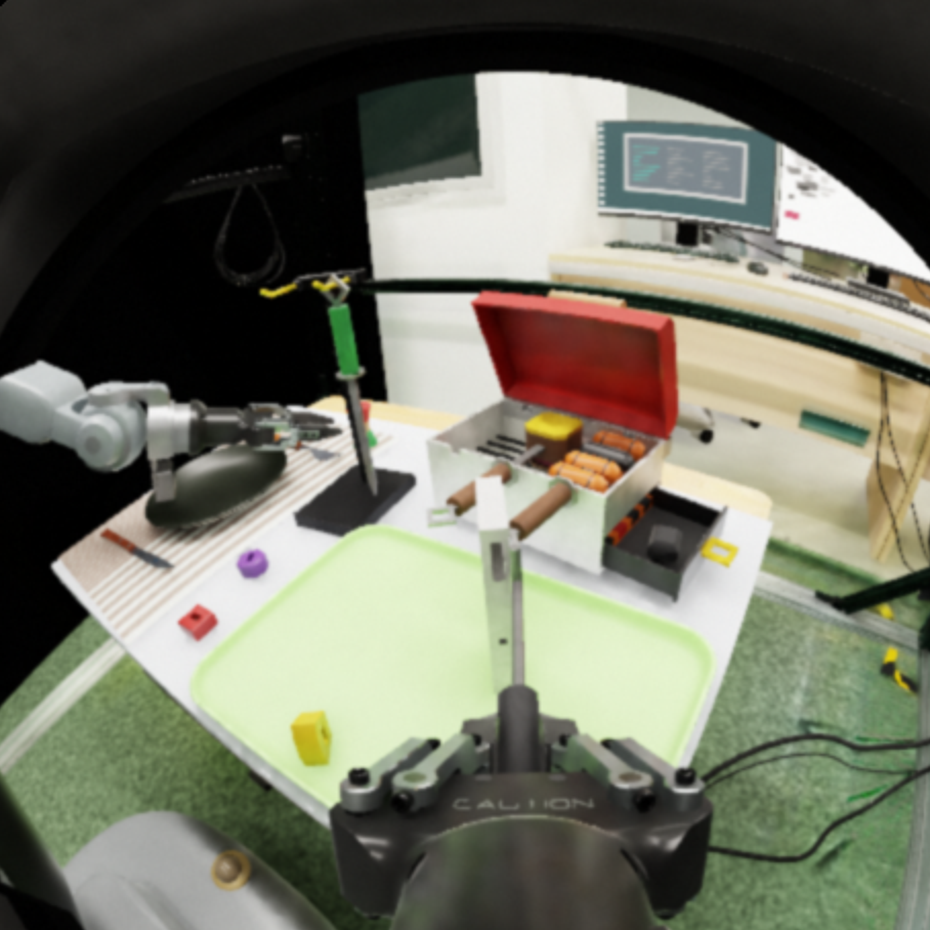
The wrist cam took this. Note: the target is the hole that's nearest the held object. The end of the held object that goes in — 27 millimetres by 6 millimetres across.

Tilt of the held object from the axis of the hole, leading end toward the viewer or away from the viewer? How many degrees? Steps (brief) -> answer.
If it were straight, the held object would be seen about 40° from end-on
It's seen about 35° from end-on
Its rear end leans 40 - 35 = 5° toward the viewer, so its leading end points away from the viewer
So: Away, 5°

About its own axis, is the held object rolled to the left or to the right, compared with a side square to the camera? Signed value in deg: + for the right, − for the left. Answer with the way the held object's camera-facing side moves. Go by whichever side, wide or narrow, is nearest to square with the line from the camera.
-3

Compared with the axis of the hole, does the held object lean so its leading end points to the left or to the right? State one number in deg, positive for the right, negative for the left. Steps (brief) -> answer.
Leading end at (516,564)
50 mm back along its center line: (516,621)
If it were straight, that would be at (525,627)
The difference has a component of 8.0 px to the left
At about 2.01 px/mm, that's 8.0 / 2.01 = 4.0 mm
Its rear end leans asin(4.0 / 50) = 5° that way, so its leading end points to the right
So: 5
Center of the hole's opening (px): (498,562)
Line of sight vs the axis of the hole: 39°
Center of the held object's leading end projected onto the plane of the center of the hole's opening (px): (515,560)
